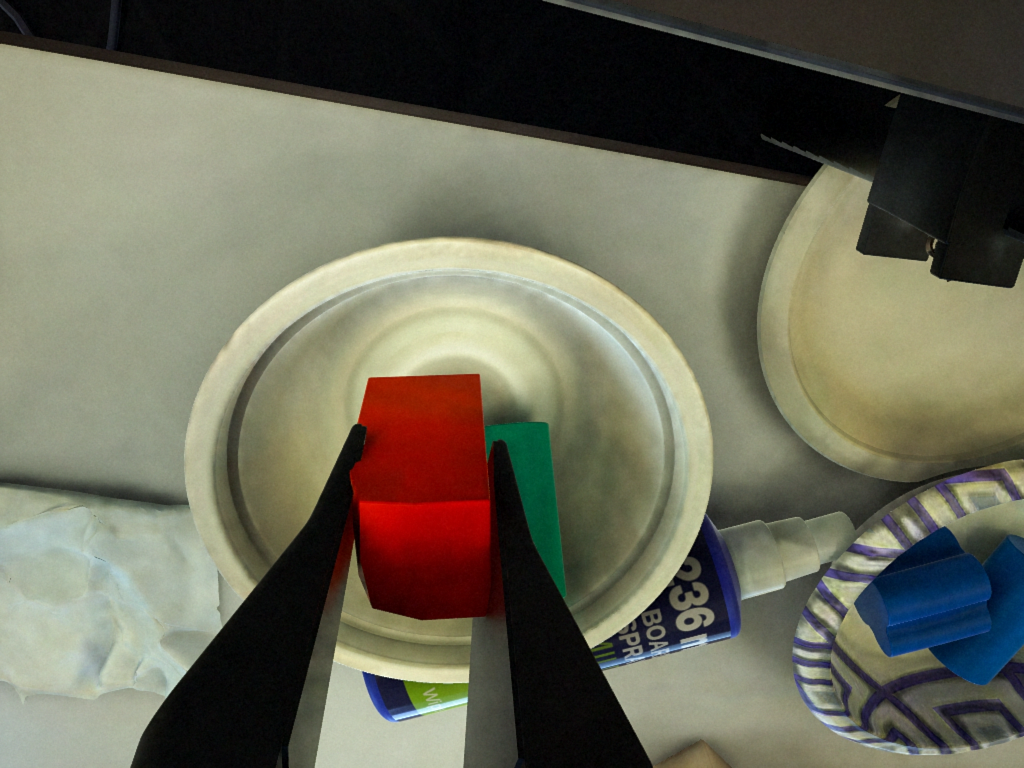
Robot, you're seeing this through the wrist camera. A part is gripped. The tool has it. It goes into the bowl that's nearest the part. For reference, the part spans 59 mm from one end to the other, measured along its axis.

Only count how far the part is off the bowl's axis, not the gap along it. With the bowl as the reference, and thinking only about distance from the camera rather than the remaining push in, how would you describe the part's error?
Closer to the camera than the target
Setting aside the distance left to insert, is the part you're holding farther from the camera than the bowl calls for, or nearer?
Nearer
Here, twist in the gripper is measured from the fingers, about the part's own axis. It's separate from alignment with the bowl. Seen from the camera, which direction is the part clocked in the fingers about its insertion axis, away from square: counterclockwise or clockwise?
counterclockwise
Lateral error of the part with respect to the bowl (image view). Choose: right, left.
Left
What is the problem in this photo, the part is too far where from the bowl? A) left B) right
A
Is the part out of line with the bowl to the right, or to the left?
left
